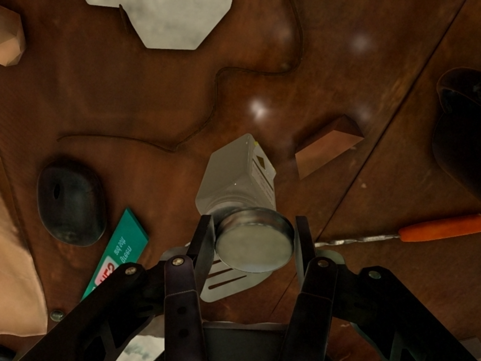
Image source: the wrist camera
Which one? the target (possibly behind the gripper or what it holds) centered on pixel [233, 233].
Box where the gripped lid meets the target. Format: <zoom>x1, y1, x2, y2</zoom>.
<zoom>150, 130, 340, 320</zoom>
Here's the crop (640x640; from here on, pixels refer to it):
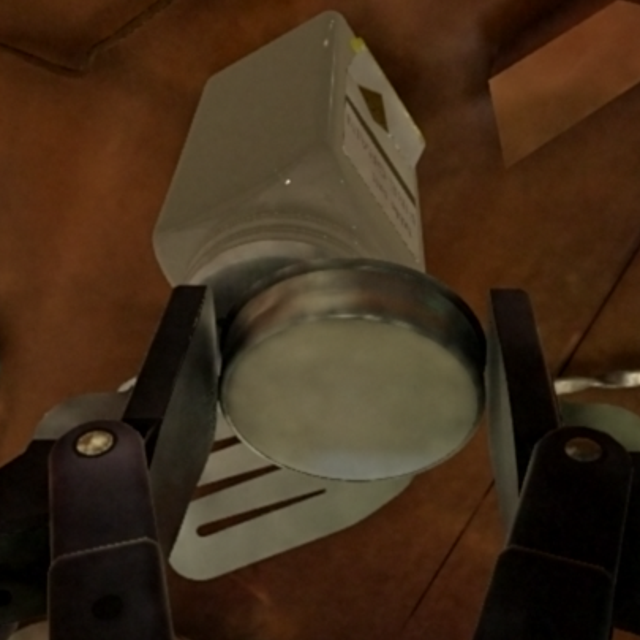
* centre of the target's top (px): (279, 349)
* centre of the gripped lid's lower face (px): (352, 351)
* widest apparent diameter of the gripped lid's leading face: 267 px
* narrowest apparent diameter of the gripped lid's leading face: 179 px
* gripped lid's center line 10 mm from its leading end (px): (350, 399)
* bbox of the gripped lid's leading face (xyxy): [220, 254, 486, 434]
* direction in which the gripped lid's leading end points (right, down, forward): [0.06, -0.63, 0.78]
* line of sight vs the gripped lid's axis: 49°
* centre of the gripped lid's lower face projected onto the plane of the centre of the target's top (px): (353, 327)
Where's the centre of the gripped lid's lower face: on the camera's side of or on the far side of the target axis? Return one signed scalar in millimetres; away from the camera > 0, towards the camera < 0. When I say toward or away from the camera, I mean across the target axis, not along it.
-6.2
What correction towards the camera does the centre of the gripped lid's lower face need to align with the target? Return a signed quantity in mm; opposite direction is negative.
-6.2
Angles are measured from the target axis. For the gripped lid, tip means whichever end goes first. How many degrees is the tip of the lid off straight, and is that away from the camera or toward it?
10°, toward the camera
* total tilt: 10°
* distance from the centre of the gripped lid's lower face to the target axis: 13.9 mm
